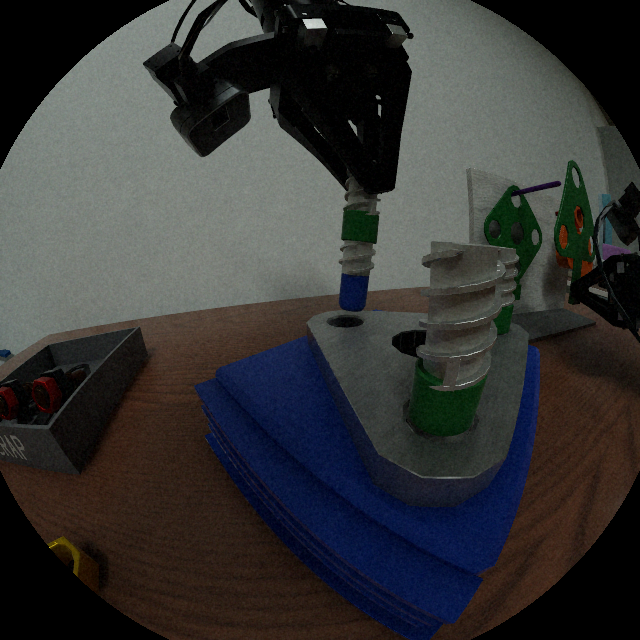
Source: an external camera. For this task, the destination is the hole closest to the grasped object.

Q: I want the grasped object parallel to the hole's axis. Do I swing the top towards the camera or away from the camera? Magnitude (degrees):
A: towards, 2°
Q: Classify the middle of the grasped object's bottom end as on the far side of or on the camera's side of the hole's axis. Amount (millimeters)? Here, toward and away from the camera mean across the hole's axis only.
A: camera's side, 1.6 mm
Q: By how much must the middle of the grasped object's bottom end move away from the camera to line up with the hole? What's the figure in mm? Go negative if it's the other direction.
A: 1.6
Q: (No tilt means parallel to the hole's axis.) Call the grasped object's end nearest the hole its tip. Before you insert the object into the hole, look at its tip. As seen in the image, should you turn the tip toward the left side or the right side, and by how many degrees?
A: The right side, 8 degrees
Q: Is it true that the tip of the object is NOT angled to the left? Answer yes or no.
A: no
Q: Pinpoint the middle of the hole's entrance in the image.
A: (346, 320)
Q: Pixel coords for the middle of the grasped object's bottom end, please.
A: (351, 308)
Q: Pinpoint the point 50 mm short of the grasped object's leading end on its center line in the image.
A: (360, 222)
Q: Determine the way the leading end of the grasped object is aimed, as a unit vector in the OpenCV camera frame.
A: [-0.08, 0.95, 0.29]
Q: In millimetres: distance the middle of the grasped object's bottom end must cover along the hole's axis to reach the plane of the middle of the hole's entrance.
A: 7.7 mm
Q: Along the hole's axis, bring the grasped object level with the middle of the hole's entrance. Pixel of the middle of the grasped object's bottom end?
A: (351, 321)
